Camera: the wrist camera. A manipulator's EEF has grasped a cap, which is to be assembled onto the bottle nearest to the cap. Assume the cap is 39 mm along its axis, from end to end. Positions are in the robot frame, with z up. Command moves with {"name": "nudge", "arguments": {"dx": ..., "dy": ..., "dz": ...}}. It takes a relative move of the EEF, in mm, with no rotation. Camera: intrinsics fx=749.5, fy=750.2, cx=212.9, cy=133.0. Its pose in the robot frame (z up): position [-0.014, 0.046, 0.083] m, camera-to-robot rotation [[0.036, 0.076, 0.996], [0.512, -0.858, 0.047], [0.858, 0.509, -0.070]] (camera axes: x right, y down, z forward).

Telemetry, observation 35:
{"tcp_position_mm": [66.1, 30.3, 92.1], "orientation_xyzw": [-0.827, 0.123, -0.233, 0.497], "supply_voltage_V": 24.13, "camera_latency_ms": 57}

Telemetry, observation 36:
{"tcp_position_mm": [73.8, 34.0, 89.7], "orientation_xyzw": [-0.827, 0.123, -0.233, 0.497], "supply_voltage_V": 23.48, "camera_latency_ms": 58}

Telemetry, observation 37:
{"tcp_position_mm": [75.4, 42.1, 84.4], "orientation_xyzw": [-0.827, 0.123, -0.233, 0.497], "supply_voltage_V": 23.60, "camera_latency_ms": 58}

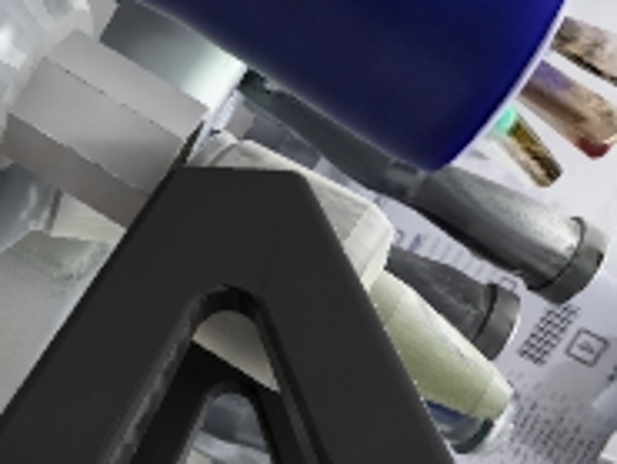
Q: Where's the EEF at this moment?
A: [75.4, 42.1, 84.4]
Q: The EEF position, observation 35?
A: [66.1, 30.3, 92.1]
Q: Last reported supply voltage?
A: 23.60 V
